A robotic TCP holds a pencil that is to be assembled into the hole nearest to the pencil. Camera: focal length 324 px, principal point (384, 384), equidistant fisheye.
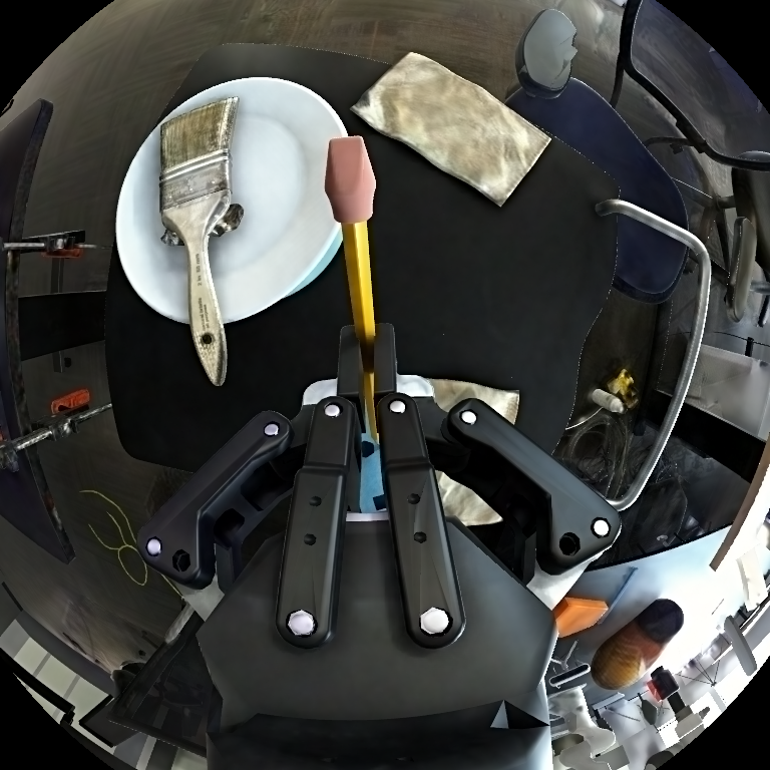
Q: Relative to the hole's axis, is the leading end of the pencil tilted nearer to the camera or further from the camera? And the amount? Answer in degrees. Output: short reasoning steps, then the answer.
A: If it were straight, the pencil would be seen about 31° from end-on
It's seen about 25° from end-on
Its back end leans 31 - 25 = 6° nearer to the camera, so its leading end points further from the camera
Answer: 6° further
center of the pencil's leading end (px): (378, 444)
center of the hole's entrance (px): (365, 449)
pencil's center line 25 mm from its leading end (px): (375, 425)
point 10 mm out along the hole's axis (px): (363, 440)
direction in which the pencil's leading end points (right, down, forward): [0.03, 0.58, 0.81]
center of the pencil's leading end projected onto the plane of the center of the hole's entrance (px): (378, 444)
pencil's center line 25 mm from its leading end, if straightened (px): (375, 421)
